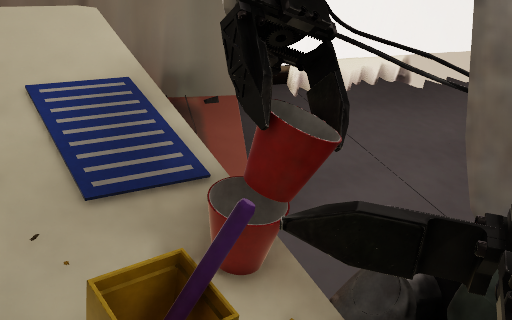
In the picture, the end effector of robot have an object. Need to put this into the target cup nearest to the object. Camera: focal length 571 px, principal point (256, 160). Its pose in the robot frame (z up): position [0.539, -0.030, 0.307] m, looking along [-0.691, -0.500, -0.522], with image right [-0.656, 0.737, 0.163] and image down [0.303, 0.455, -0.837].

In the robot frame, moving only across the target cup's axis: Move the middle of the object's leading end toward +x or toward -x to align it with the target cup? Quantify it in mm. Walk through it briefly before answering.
Move to the right ≈ -10.5 mm, along [-0.57, 0.82, 0.00]
Move further from the camera ≈ -4.5 mm, along [-0.82, -0.57, 0.00]
x: -10.5 × -0.57 + -4.5 × -0.82 = 9.7 mm
Final answer: +x, 9.7 mm
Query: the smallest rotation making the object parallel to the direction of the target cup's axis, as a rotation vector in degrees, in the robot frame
[6, 18, 0]
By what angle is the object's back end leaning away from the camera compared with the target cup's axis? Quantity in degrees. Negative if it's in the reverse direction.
12
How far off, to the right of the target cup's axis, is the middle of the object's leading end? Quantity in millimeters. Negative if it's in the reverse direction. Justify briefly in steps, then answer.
Bottom at (267, 186), target cup at (248, 199)
Gap along the axis ≈ 9.6 mm
Pushed straight in, it lands at (265, 198)
Its miss has a component of 16.1 px to the right
Scale that way ≈ 1.54 px/mm
Offset = 16.1 / 1.54 = 10.5 mm
Final answer: 10.5
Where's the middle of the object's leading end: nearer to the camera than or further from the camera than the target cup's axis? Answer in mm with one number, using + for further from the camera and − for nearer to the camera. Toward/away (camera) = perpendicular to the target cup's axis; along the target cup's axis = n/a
4.5
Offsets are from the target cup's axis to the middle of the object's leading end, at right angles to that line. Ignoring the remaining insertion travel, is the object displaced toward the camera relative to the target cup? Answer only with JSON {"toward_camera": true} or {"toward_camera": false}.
{"toward_camera": false}
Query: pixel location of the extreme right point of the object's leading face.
(292, 198)
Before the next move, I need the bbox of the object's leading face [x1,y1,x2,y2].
[243, 171, 292, 203]
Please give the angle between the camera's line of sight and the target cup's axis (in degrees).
54°
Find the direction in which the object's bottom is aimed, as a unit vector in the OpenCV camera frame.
[-0.43, 0.84, 0.33]
